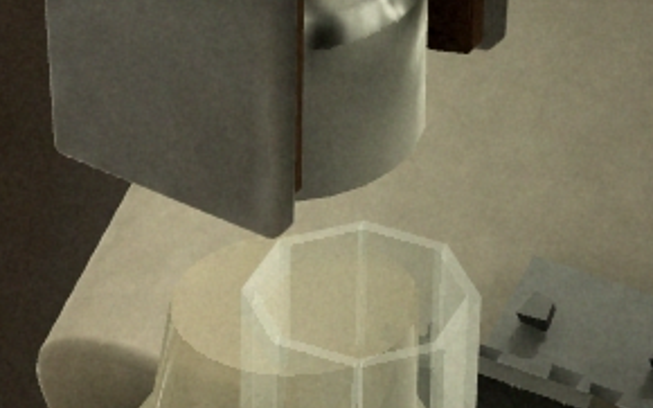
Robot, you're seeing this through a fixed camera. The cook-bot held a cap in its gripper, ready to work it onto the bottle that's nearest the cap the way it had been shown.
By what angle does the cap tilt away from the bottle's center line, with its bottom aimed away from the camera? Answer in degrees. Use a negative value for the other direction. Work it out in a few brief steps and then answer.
Bottom at (277, 114)
10 mm back along its center line: (277, 33)
If it were straight, that would be at (278, 33)
The difference has a component of 0.2 px nearer to the camera
At about 5.7 px/mm, that's 0.2 / 5.7 = 0.0 mm
Its top leans asin(0.0 / 10) = 0° that way
Answer: 0
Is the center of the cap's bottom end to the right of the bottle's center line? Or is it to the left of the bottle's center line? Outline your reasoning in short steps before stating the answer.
Bottom at (277, 114), bottle at (361, 291)
Gap along the axis ≈ 22.2 mm
Pushed straight on, it lands at (274, 287)
Its miss has a component of 86.9 px to the left
Scale that way ≈ 9.65 px/mm
Offset = 86.9 / 9.65 = 9.0 mm
Answer: Left
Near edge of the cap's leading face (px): (274, 202)
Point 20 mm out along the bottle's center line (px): (366, 135)
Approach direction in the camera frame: [0.04, 0.78, 0.62]
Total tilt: 1 deg
